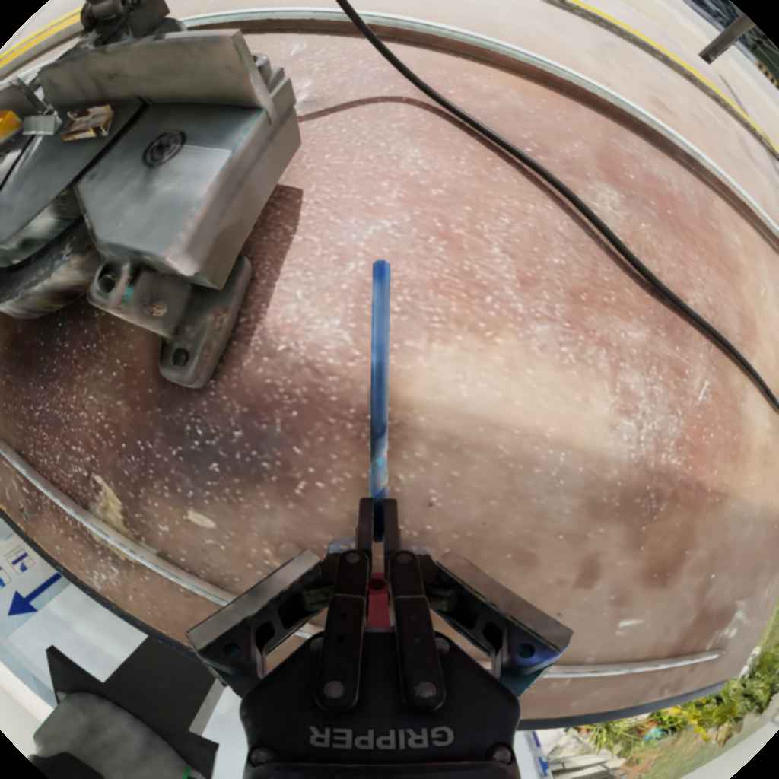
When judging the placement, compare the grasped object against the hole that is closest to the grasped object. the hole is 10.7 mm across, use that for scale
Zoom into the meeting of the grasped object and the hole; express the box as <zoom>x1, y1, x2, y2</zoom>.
<zoom>310, 470, 460, 620</zoom>
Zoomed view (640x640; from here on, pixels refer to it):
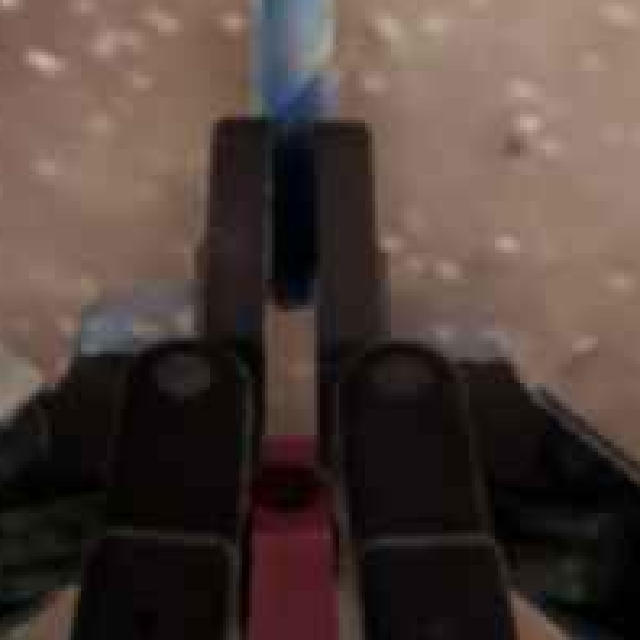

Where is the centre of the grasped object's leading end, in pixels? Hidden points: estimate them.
(291, 303)

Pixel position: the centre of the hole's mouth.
(284, 487)

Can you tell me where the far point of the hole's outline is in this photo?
(284, 462)

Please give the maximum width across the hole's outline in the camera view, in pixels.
80 px

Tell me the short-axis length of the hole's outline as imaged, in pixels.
51 px

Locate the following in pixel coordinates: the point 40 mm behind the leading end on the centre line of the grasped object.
(294, 9)

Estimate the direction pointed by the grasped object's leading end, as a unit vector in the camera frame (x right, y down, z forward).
[-0.02, 0.99, 0.16]

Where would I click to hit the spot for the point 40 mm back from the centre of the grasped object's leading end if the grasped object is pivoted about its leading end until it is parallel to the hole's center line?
(296, 11)

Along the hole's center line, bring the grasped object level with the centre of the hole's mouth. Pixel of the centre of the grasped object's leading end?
(288, 496)

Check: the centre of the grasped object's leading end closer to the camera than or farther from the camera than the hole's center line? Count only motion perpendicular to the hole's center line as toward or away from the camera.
Closer

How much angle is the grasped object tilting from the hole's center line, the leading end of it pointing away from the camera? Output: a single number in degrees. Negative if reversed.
-1
